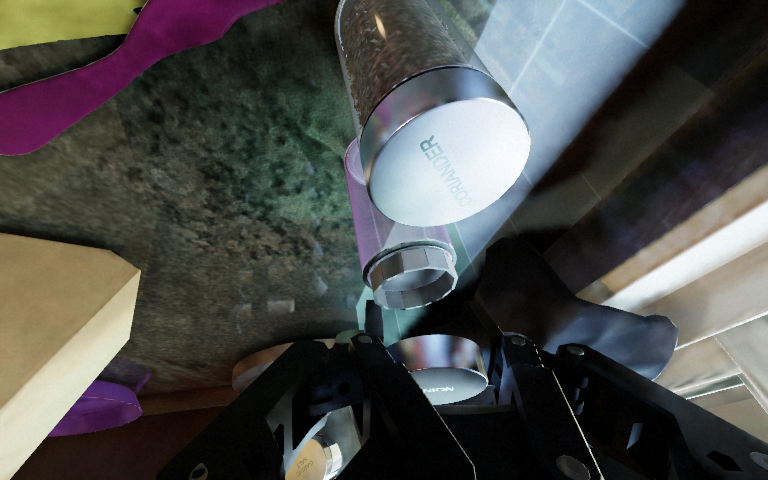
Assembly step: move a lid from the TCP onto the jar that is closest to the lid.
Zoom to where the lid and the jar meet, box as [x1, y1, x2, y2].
[320, 180, 520, 380]
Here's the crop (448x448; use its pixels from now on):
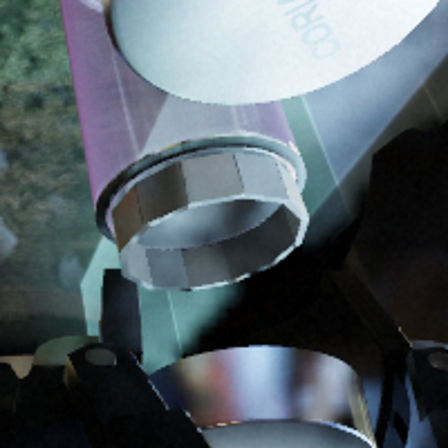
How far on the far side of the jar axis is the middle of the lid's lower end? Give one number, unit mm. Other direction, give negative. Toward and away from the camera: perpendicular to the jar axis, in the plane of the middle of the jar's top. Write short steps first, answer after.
Leading end at [244, 399], jar at [213, 247]
Gap along the axis ≈ 25.0 mm
Pushed straight on, it lands at [213, 279]
Its miss has a component of 30.4 px further from the camera
Scale that way ≈ 2.13 px/mm
Offset = 30.4 / 2.13 = 14.3 mm
Answer: 14.3
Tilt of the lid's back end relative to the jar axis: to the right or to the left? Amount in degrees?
Left, 7 deg
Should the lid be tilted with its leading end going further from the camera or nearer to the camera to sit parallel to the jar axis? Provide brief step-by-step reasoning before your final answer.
If it were straight, the lid would be seen about 75° from end-on
It's seen about 68° from end-on
Its back end leans 75 - 68 = 7° nearer to the camera, so its leading end points further from the camera
Answer: Nearer
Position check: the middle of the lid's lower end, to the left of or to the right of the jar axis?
Left
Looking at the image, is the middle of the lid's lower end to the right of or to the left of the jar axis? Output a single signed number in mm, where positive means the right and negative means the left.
-1.6
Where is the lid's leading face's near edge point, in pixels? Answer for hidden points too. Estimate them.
[232, 347]
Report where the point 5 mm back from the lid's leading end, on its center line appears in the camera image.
[248, 425]
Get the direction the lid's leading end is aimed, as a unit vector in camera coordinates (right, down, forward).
[-0.03, -0.74, 0.68]
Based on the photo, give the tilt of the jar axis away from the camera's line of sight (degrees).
64 deg
